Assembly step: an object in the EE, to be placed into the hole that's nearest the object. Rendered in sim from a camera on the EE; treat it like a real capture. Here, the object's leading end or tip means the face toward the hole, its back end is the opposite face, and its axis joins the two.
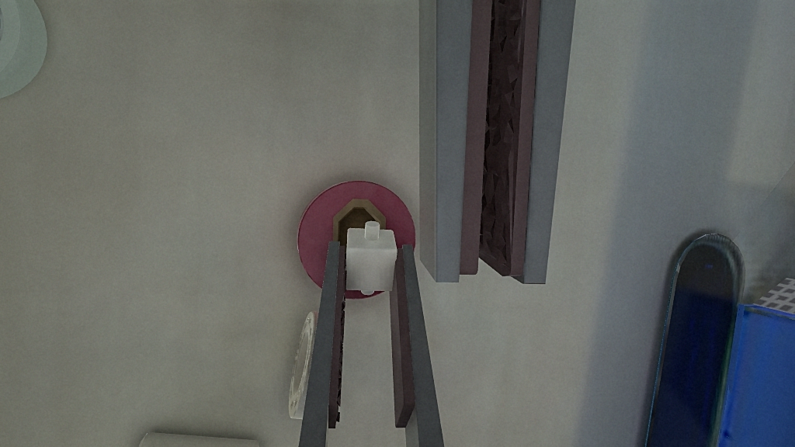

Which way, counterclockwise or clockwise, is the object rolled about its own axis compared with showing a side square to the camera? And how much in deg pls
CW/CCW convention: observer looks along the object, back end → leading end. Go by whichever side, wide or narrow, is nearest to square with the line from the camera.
clockwise, 7°

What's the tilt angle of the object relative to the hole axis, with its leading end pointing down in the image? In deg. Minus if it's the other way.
-18

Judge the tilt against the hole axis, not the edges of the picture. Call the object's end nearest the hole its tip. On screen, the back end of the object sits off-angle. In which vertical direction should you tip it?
Up

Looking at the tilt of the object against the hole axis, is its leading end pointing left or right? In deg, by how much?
right, 10°

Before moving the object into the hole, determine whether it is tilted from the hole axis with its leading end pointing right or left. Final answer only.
right

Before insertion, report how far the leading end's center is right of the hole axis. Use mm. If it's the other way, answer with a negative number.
-0.1

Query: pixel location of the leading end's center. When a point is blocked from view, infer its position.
[369, 248]

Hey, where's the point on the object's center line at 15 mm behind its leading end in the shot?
[370, 267]

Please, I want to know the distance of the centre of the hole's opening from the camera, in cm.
17.0 cm

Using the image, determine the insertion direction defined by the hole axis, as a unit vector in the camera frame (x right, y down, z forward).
[-0.28, -0.09, 0.96]

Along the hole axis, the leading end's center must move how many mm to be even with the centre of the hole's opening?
Unclear from nearly end-on: about 13 to 31 mm. A look from the side would help.

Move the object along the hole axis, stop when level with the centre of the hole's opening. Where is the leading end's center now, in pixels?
[359, 241]
